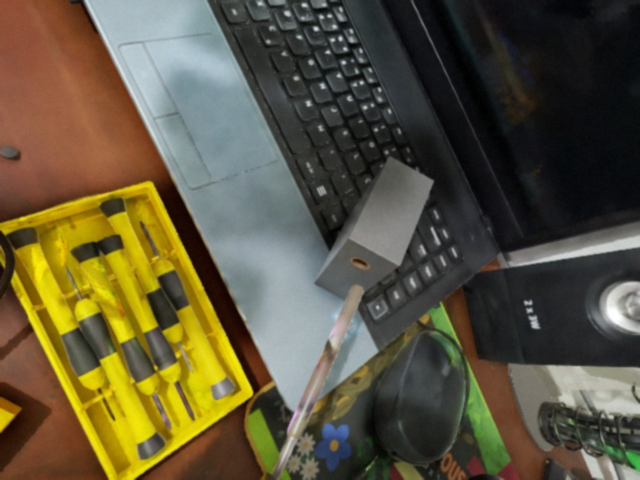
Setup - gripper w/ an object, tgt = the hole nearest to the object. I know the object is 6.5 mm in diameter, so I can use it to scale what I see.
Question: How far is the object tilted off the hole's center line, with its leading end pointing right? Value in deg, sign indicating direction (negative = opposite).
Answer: 0

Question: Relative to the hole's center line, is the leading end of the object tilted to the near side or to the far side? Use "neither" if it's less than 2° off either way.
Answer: neither

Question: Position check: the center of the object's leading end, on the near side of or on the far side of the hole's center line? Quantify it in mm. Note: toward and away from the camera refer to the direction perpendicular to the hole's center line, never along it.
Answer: 1.7 mm to the far side

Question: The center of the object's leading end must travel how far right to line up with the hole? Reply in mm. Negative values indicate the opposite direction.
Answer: -4.2

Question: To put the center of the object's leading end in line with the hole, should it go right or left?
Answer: Left

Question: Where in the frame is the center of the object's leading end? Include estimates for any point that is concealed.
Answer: (358, 287)

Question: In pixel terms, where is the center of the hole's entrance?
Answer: (360, 263)

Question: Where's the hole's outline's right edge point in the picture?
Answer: (367, 267)

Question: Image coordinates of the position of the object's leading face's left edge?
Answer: (352, 284)

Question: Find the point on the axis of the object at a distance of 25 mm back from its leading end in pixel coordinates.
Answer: (338, 332)

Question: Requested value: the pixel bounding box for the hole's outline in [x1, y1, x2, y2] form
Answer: [352, 258, 368, 268]

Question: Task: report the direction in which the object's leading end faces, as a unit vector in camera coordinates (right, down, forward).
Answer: [0.42, -0.78, 0.46]

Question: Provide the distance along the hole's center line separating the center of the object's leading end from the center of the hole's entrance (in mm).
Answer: 11.4

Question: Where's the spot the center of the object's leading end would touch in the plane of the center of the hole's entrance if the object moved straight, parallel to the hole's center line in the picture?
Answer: (367, 268)

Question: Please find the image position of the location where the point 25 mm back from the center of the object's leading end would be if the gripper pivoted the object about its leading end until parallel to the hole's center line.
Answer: (338, 332)

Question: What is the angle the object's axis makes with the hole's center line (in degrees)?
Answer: 1
